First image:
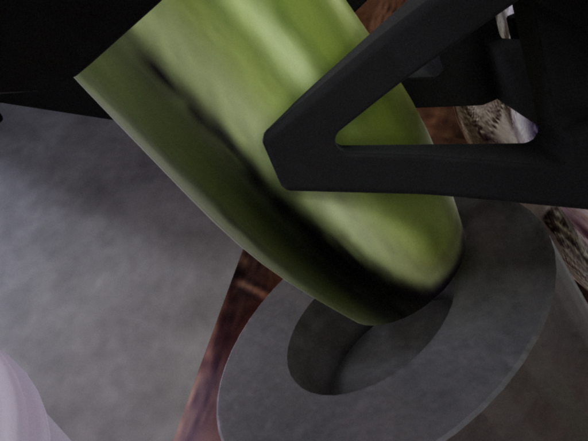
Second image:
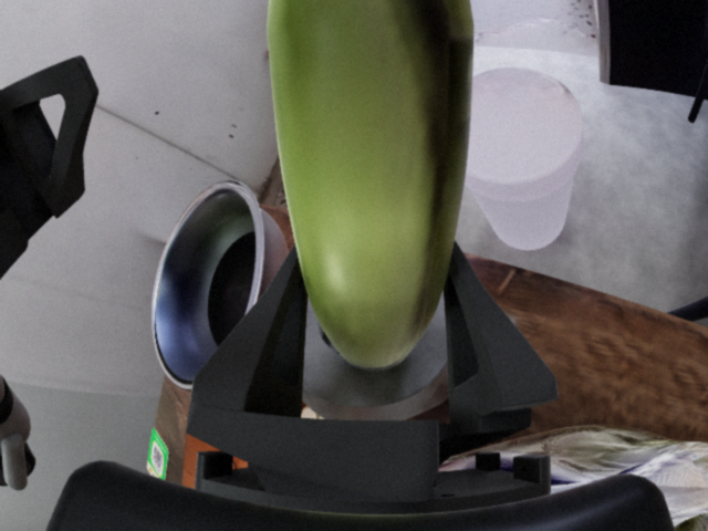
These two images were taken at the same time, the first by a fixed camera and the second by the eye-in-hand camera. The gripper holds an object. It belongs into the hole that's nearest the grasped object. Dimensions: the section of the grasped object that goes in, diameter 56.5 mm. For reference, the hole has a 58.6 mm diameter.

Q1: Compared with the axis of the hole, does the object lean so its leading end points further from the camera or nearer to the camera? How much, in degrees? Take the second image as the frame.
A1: nearer, 3°
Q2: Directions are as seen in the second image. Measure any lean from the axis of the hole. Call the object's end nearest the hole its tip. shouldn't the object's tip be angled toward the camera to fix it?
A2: no
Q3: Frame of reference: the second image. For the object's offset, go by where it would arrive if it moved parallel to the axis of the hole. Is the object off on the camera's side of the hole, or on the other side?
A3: the camera's side
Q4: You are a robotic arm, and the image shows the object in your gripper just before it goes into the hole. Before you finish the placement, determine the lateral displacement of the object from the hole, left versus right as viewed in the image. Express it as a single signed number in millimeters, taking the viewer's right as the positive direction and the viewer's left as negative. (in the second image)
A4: +5.6 mm
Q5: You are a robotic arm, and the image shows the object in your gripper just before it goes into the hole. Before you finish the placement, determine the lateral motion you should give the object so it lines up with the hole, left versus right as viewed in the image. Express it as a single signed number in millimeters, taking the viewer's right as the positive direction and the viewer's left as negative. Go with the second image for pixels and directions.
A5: -5.6 mm
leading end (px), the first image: (403, 270)
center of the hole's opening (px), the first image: (366, 315)
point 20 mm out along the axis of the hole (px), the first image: (331, 269)
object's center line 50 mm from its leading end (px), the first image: (305, 151)
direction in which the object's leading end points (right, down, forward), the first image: [0.61, 0.69, 0.39]
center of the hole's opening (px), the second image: (364, 317)
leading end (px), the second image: (374, 338)
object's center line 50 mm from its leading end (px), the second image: (374, 276)
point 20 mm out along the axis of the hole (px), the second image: (364, 297)
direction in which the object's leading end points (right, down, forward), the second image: [0.05, 0.73, 0.68]
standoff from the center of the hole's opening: 2.7 mm
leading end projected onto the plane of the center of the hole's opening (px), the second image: (374, 340)
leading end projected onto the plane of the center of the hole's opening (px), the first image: (407, 276)
